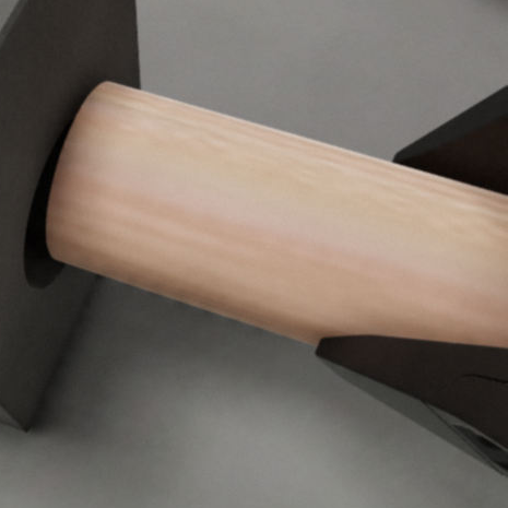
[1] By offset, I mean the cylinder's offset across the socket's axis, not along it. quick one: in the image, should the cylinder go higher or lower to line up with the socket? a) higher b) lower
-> b
